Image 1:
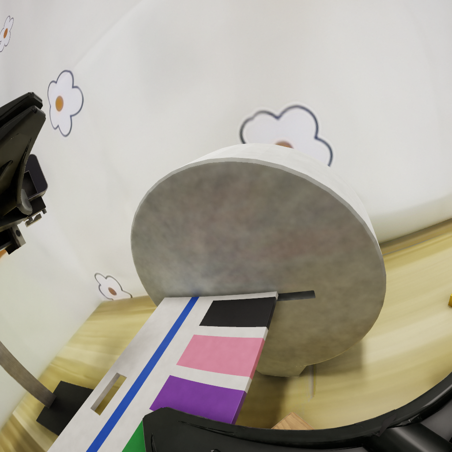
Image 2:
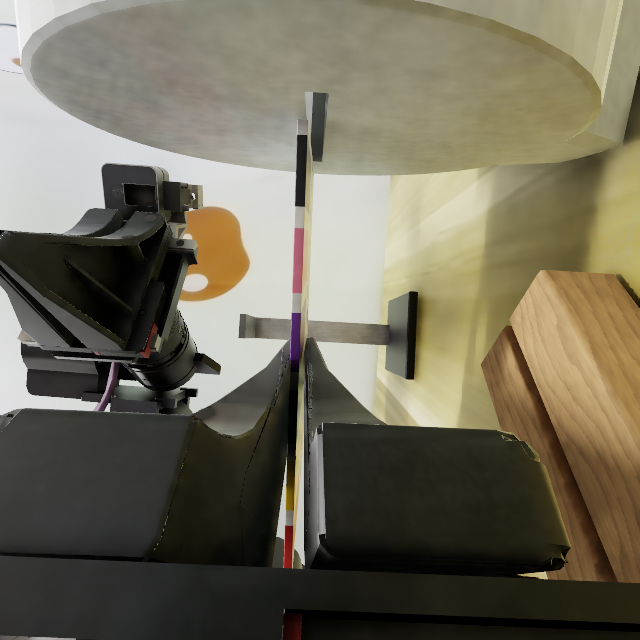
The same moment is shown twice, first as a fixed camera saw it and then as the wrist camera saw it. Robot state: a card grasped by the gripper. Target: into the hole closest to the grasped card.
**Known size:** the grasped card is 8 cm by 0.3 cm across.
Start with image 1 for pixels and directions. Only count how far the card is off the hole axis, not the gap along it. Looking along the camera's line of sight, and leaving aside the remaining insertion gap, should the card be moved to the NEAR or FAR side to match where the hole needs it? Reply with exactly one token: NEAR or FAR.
NEAR
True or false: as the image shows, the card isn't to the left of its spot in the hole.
False
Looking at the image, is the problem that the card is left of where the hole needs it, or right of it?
It's left of it.
